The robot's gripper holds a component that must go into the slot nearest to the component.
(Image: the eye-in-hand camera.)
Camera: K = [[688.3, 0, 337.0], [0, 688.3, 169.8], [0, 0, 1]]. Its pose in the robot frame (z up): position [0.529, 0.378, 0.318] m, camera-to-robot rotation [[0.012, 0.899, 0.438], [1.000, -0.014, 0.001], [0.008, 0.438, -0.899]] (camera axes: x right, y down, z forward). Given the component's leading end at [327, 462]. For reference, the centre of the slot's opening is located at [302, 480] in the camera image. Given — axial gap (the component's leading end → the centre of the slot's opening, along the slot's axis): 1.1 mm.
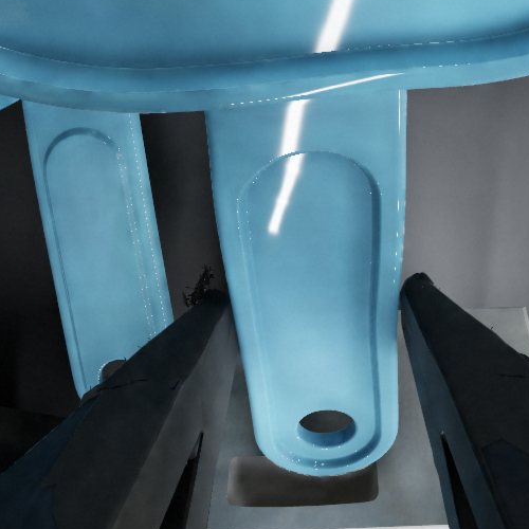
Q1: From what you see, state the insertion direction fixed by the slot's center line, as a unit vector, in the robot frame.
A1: [0.92, -0.01, -0.40]
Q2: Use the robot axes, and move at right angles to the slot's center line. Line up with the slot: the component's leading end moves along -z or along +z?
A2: +z
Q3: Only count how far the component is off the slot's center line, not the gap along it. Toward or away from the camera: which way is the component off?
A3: Away from the camera
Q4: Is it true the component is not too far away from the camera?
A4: No
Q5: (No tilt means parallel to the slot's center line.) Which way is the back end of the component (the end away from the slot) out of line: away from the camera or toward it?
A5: Away from the camera
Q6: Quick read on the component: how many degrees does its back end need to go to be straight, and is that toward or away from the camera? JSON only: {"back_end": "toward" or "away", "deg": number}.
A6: {"back_end": "toward", "deg": 14}
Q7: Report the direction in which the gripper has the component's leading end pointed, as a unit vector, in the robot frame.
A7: [0.98, 0.00, -0.17]
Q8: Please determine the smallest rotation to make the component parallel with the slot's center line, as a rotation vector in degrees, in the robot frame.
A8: [0, 14, -1]
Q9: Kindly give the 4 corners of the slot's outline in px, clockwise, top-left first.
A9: [229, 456], [376, 451], [379, 503], [226, 509]
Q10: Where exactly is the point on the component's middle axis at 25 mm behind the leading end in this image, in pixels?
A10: [323, 383]
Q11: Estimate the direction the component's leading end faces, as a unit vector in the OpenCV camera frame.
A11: [0.01, 0.81, 0.59]
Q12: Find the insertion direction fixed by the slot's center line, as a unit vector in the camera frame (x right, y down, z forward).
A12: [0.00, 0.65, 0.76]
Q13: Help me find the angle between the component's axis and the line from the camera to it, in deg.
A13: 31°
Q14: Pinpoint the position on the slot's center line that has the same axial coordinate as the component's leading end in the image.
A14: [302, 478]
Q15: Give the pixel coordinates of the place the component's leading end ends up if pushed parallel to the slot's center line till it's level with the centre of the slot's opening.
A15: [327, 464]
